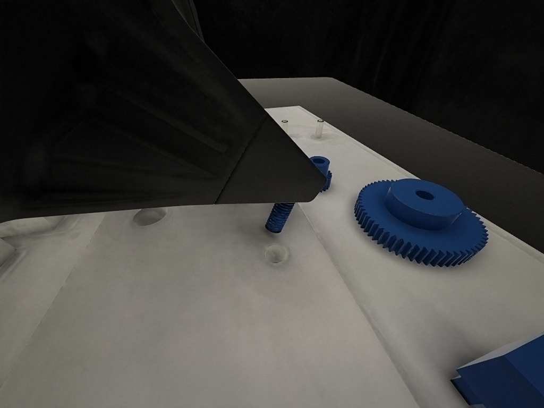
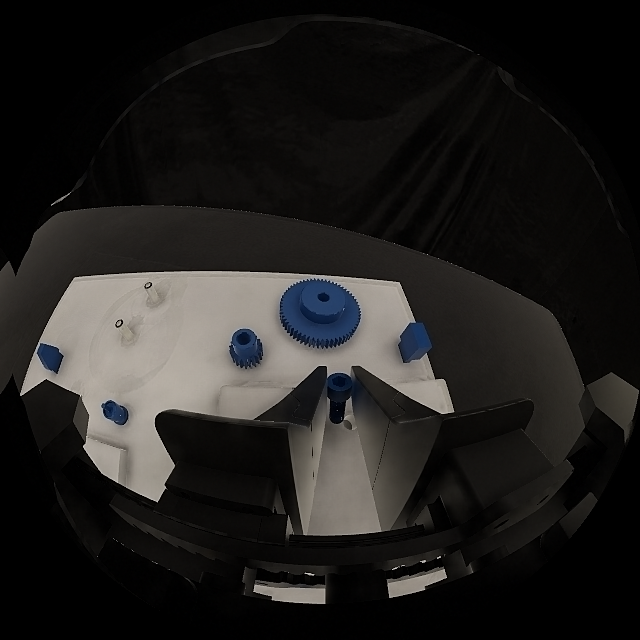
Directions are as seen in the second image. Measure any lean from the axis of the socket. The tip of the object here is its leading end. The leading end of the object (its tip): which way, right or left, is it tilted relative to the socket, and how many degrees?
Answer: Right, 8°
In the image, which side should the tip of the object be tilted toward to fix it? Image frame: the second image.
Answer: Left
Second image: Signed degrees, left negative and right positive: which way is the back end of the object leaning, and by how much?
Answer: -8°
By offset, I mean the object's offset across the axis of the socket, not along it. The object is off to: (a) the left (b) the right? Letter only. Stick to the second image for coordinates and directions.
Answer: a
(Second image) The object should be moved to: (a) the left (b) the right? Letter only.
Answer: b
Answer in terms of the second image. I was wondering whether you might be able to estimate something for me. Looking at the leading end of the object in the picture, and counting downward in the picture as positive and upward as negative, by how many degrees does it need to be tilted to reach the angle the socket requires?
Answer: -24°
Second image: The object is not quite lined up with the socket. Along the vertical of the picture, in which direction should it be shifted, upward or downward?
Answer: Downward
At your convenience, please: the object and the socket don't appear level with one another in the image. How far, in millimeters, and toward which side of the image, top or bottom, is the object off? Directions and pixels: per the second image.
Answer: Toward the top, 1 mm
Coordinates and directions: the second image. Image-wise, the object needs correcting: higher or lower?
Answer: Lower
